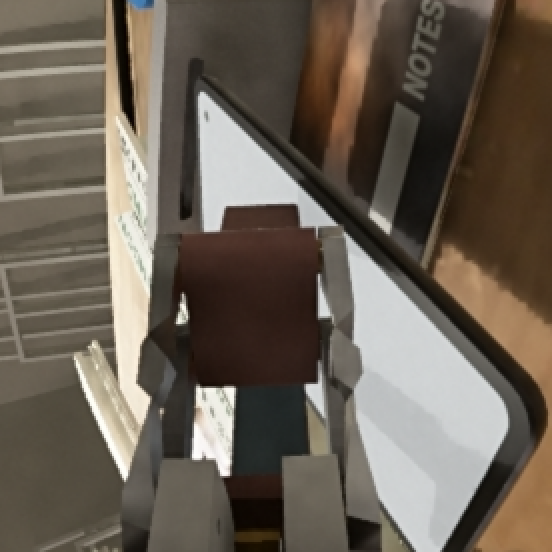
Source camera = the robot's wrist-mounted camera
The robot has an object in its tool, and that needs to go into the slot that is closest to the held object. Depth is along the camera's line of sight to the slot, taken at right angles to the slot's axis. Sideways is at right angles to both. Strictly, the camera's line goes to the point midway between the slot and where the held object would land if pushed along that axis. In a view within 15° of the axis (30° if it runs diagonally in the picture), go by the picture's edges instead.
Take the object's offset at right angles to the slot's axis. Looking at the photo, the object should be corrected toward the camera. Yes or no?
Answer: No
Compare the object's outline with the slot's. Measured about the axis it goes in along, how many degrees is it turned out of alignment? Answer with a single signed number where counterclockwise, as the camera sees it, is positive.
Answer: +5 degrees
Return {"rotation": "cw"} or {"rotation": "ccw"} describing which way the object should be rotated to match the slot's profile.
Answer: {"rotation": "cw"}
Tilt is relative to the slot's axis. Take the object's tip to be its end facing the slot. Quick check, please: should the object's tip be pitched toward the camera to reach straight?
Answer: Yes
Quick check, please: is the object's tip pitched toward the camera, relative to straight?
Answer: No
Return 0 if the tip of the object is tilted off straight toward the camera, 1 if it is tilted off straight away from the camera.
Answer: 1
